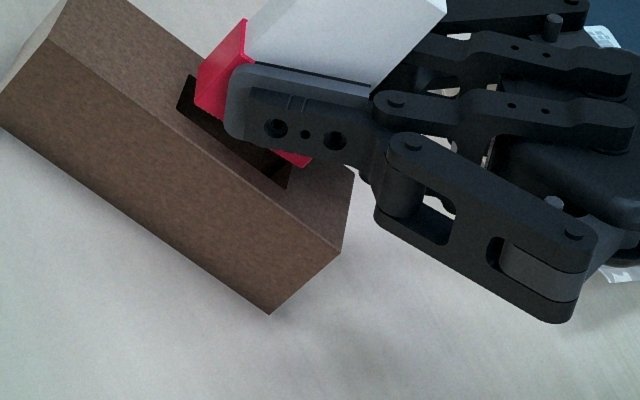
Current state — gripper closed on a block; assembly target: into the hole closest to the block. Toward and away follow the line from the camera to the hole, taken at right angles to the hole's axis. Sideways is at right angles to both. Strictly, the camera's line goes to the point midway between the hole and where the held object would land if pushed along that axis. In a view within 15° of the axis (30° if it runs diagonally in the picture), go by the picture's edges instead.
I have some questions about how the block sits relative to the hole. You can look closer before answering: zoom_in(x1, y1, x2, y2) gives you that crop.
zoom_in(170, 20, 440, 290)
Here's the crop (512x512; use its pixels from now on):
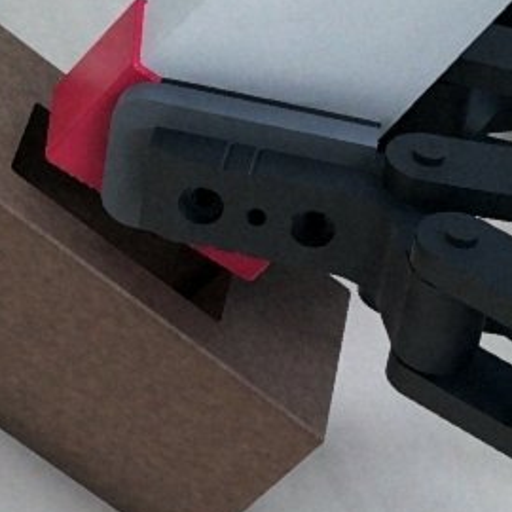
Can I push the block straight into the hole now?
Not yet. Roll the block 8.9° clockwise, as seen from its rear end. Then guide it straight in.
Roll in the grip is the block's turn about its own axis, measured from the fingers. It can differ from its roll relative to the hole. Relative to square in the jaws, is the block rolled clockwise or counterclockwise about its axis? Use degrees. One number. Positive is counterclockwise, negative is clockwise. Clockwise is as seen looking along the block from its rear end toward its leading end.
9.1
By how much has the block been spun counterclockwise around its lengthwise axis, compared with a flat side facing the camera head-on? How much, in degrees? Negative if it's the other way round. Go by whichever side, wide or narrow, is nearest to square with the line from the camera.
24.1
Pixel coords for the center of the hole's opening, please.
[127, 212]
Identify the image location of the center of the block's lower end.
[152, 185]
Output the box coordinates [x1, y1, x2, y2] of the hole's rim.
[9, 100, 237, 324]
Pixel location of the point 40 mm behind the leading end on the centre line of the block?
[319, 15]
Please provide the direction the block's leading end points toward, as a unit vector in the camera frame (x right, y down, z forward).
[-0.62, 0.58, 0.53]
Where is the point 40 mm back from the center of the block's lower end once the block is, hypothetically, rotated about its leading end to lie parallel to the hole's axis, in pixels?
[321, 16]
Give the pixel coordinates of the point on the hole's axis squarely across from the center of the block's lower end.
[152, 186]
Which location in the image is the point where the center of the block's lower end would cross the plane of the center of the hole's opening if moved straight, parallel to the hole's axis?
[127, 210]
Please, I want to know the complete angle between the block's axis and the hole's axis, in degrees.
0.7°
